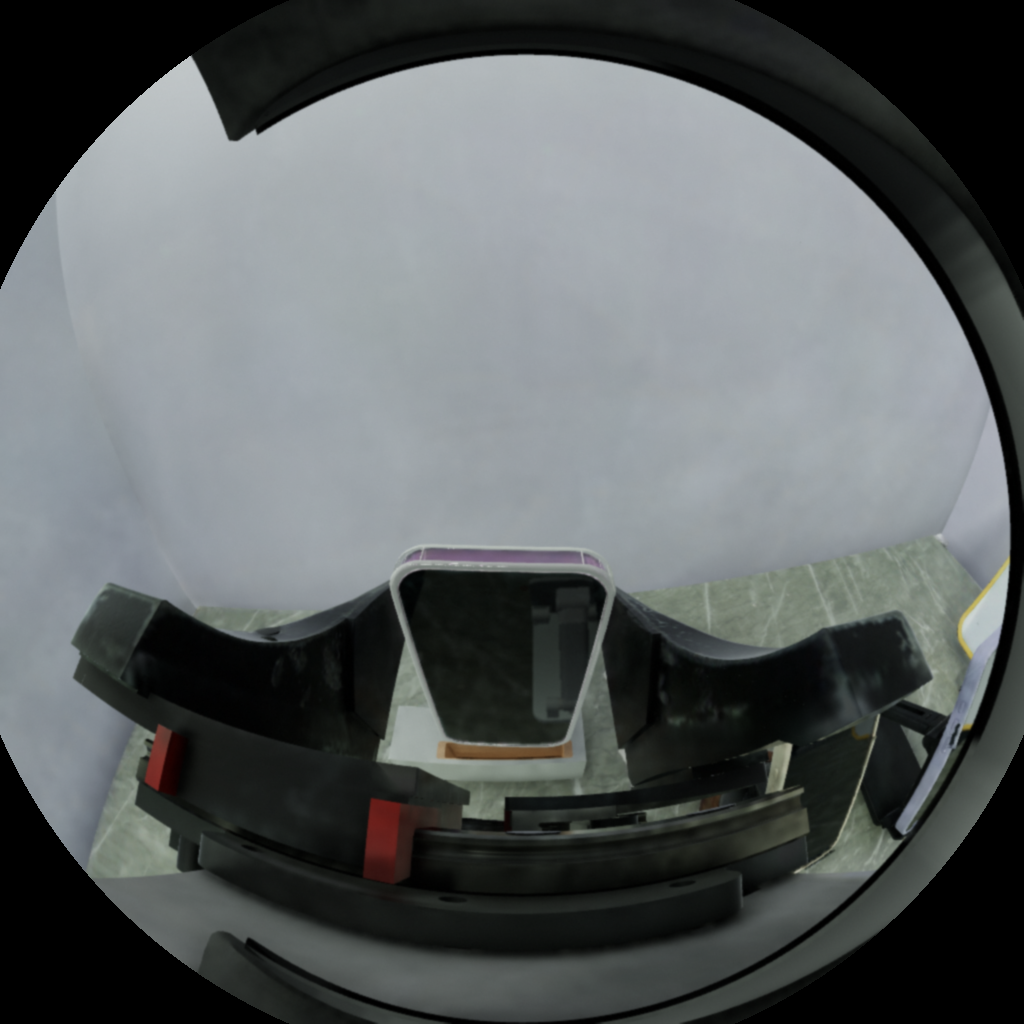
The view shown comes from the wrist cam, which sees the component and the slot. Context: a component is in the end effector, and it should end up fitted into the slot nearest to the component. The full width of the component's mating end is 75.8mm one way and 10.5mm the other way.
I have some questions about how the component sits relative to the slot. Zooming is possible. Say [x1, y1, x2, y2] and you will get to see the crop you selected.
[340, 490, 630, 780]
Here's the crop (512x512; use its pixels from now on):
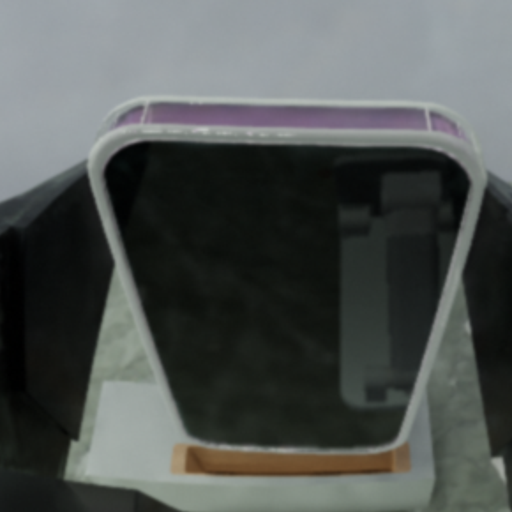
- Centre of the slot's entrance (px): (288, 461)
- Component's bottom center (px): (292, 440)
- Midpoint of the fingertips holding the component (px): (289, 156)
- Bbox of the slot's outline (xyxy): [184, 443, 396, 472]
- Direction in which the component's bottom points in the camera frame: [-0.01, 0.82, 0.57]
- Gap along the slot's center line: 16 mm
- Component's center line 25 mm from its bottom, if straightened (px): (284, 413)
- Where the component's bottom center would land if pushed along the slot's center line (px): (296, 455)
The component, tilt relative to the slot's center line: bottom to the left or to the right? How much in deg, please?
Left, 5°
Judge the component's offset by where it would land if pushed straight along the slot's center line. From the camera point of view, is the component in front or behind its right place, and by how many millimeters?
Behind, 1 mm
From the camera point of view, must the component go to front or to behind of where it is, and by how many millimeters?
To front, 1 mm
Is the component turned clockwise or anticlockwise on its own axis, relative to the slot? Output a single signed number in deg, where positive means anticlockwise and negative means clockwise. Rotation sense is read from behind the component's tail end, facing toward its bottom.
-1
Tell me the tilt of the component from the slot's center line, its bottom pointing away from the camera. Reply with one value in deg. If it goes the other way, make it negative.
+1
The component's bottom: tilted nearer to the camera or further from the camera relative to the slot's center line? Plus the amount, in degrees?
Further, 1°
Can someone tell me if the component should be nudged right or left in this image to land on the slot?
It should be nudged left.
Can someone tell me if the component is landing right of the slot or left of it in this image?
It's landing right of it.
